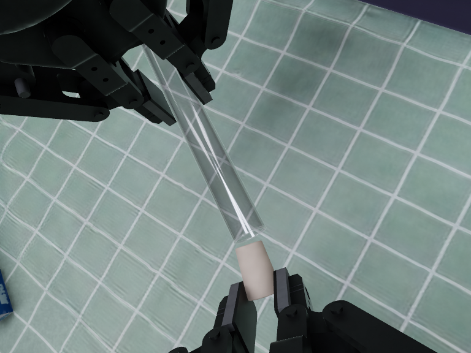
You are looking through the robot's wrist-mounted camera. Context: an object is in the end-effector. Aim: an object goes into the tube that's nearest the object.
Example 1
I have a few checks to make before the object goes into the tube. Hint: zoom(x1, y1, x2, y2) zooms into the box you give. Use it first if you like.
zoom(200, 200, 310, 310)
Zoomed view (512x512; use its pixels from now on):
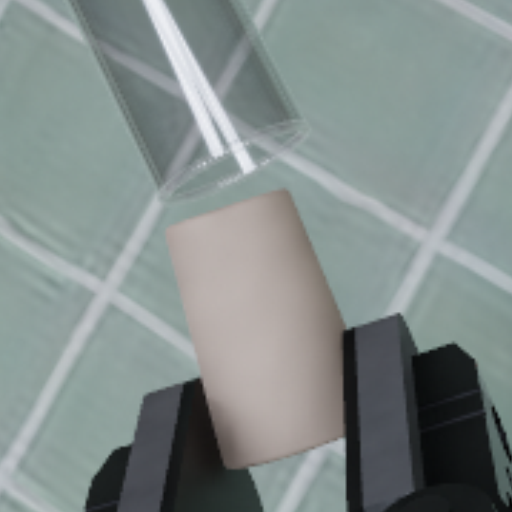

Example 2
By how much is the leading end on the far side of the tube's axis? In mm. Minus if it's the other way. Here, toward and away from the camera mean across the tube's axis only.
1.9

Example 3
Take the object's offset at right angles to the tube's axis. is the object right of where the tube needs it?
no

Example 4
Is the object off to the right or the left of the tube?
It's off to the left.

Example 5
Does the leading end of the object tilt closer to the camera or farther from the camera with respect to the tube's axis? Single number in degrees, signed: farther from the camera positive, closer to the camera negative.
-7

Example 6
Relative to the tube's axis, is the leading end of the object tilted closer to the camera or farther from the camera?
closer

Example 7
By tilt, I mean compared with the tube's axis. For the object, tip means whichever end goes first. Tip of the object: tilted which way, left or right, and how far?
8° to the right

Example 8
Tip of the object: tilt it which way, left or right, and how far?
8° to the left

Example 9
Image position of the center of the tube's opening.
[237, 168]

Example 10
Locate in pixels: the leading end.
[225, 207]

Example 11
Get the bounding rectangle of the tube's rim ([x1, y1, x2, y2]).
[170, 132, 302, 202]

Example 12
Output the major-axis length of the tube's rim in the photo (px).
146 px

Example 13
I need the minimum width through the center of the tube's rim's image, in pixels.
26 px

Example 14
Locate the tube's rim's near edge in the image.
[231, 156]

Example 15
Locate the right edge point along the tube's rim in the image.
[303, 135]

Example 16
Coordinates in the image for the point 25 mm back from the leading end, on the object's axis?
[295, 418]

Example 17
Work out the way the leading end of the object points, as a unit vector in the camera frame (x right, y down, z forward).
[-0.31, -0.93, 0.21]

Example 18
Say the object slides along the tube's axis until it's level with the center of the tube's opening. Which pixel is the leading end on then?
[213, 183]

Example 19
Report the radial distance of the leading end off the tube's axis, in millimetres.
3.7 mm
